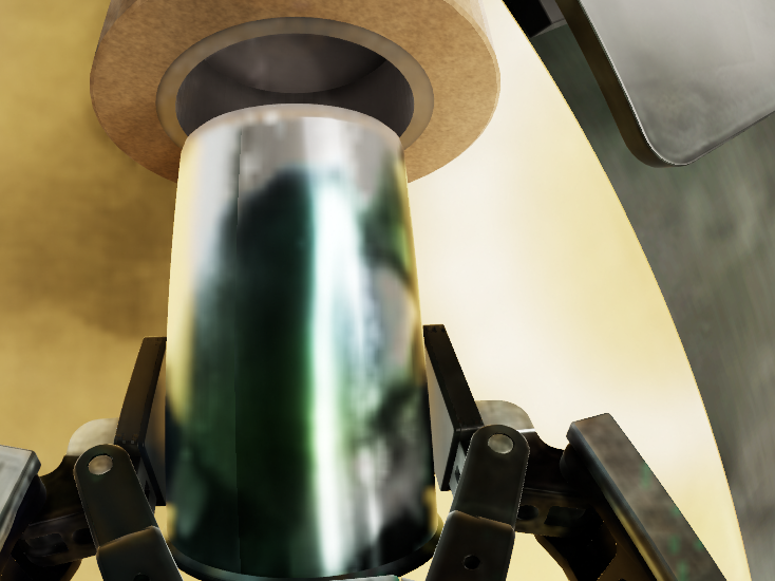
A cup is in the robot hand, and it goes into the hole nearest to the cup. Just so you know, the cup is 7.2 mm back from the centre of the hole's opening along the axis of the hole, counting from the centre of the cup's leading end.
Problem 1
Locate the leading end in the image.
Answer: x=292, y=139
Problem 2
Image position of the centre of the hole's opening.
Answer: x=294, y=115
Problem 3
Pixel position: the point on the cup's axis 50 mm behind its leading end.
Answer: x=295, y=355
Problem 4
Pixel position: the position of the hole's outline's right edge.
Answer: x=412, y=118
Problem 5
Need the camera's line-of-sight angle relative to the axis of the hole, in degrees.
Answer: 54 degrees
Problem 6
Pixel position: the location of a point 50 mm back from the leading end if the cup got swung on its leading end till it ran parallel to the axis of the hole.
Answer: x=293, y=351
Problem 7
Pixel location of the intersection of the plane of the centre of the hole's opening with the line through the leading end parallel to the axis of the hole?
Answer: x=292, y=114
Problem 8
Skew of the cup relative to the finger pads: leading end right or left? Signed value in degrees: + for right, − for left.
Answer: 1
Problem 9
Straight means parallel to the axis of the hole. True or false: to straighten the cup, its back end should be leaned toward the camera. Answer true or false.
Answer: true
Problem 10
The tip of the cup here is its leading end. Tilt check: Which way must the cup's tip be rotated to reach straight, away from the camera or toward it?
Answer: The tip must be rotated 14° away from the camera.
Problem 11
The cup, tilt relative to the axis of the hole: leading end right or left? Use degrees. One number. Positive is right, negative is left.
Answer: 0
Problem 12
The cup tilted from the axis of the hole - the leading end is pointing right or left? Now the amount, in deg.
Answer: 0 degrees
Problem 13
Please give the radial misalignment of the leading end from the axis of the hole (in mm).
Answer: 0.4 mm
